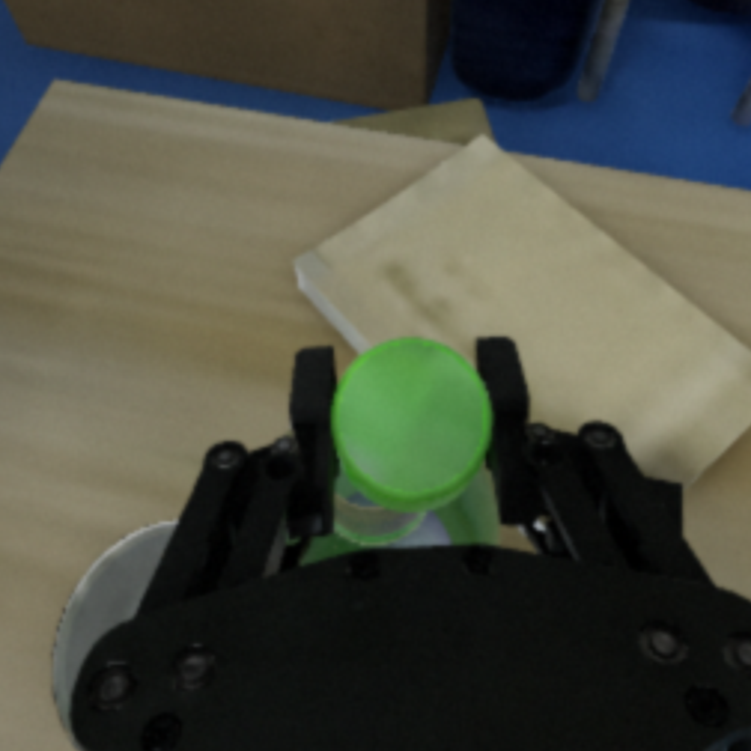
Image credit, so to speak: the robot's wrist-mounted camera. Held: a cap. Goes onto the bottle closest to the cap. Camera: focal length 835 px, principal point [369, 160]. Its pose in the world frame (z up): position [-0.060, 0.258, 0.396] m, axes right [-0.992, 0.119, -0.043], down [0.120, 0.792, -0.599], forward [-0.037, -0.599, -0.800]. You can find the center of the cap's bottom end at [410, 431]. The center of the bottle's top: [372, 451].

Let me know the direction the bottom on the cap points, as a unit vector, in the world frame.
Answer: [-0.03, -0.14, -0.99]

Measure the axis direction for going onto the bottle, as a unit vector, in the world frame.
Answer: [0.00, 0.00, -1.00]

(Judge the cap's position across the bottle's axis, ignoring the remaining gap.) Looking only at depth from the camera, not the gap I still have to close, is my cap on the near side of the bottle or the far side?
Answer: It's on the far side.

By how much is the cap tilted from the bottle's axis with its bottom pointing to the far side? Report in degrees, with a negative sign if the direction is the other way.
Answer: 8

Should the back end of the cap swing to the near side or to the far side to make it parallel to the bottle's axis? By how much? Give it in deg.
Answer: 8° to the far side

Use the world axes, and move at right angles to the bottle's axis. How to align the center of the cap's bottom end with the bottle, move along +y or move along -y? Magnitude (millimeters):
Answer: 1 mm +y

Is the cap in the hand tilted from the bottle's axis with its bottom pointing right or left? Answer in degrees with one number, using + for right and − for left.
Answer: 1

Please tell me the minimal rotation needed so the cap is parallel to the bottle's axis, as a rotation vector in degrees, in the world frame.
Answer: [8, -2, 0]

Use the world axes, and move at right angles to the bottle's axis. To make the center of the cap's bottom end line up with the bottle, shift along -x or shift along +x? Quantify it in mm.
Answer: 8 mm +x
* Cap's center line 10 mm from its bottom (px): [409, 421]
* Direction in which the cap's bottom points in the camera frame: [0.05, 0.47, 0.88]
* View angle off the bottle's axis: 18°
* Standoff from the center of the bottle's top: 5 mm
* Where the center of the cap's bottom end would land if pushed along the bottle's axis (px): [410, 439]
